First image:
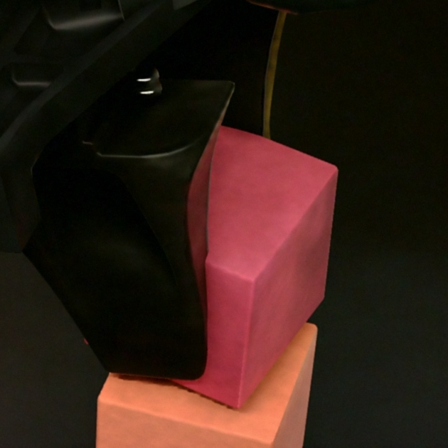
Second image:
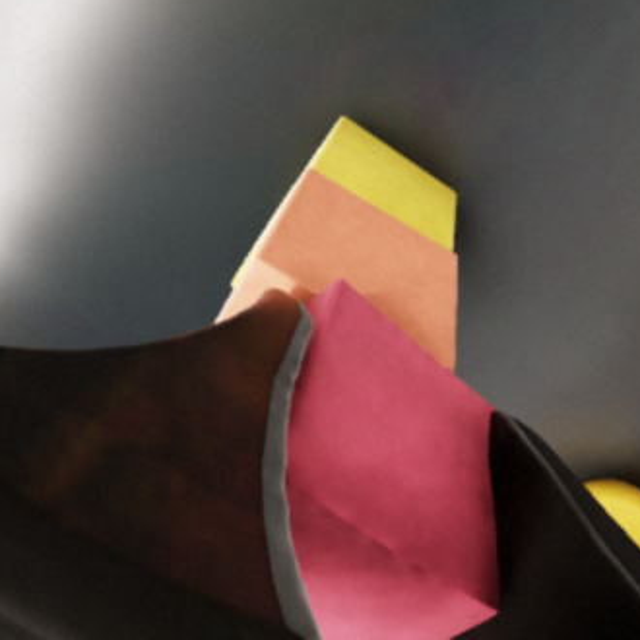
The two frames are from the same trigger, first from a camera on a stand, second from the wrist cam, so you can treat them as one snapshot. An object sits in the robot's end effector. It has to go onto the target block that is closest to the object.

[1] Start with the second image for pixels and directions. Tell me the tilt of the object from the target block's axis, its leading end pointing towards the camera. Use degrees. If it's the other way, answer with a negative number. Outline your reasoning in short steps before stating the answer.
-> If it were straight, the object would be seen about 46° from end-on
It's seen about 45° from end-on
Its tail end leans 46 - 45 = 1° towards the camera, so its leading end points away from the camera
Final answer: -1
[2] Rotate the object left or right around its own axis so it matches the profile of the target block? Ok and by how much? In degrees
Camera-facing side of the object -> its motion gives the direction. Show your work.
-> Across its leading end, its midline runs from (263, 337) to (432, 467)
Matched to the target block, that would run from (250, 351) to (448, 456)
So it's rolled about 13° right
Final answer: 13° left
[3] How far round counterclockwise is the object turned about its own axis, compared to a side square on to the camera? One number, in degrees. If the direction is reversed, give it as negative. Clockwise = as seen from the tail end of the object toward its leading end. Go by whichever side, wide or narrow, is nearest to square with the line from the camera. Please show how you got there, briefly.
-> Across its leading end, its midline runs from (263, 337) to (432, 467)
Square to the camera, that would run from (241, 379) to (465, 432)
So it's rolled about 33° clockwise
Final answer: -33
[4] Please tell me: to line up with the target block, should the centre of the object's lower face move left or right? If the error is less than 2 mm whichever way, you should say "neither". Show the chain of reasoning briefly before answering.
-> Leading end at (352, 408), target block at (304, 387)
Gap along the axis ≈ 2.5 mm
Pushed straight on, it lands at (355, 397)
Its miss has a component of 51.8 px right
Scale that way ≈ 6.28 px/mm
Offset = 51.8 / 6.28 = 8.2 mm
Final answer: left
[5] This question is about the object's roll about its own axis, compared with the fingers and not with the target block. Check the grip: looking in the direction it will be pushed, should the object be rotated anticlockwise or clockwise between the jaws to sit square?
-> It should be rotated anticlockwise between the jaws.
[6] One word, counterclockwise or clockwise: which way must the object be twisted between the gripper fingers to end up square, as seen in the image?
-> counterclockwise
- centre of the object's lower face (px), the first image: (205, 321)
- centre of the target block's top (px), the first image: (210, 360)
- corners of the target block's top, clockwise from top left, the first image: (150, 281), (320, 322), (274, 444), (95, 399)
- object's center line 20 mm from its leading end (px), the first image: (210, 246)
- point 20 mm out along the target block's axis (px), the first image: (216, 285)
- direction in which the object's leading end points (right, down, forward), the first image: [-0.06, 0.74, 0.67]
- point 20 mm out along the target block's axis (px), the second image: (272, 481)
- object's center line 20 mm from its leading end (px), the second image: (328, 507)
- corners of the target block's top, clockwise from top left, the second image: (254, 255), (458, 371), (344, 484), (173, 393)
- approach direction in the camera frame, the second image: [0.12, -0.39, 0.91]
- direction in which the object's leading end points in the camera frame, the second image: [0.12, -0.38, 0.92]
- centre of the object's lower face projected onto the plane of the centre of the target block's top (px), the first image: (205, 330)
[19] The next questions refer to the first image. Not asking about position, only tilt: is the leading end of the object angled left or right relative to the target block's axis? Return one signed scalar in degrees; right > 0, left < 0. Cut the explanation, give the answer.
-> 1
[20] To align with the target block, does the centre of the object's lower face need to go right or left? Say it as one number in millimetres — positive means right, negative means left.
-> 1.5
